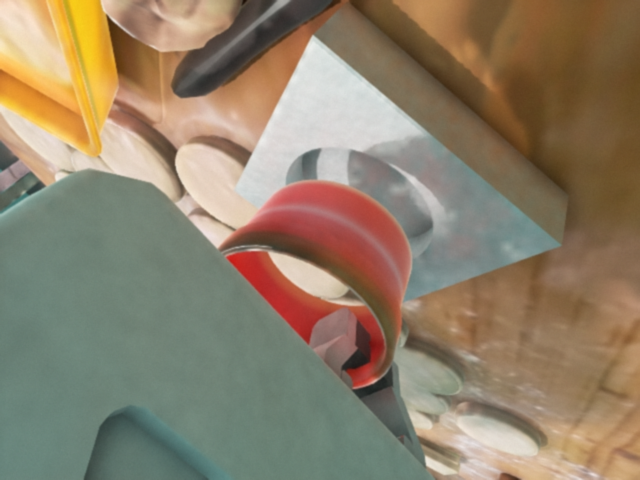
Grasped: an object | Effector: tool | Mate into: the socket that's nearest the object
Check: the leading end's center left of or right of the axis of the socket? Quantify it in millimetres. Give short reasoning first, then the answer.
Leading end at [331, 250], socket at [354, 212]
Gap along the axis ≈ 23.5 mm
Pushed straight in, it lands at [353, 211]
Its miss has a component of 1.4 px left
Scale that way ≈ 2.26 px/mm
Offset = 1.4 / 2.26 = 0.6 mm
So: left, 0.6 mm
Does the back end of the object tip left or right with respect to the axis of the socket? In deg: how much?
right, 1°
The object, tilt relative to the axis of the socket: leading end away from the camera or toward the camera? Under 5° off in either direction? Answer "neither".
away
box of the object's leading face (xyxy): [259, 179, 412, 307]
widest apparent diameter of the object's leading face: 162 px
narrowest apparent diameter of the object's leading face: 116 px
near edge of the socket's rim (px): [383, 161]
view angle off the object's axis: 45°
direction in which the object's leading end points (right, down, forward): [0.36, -0.60, 0.72]
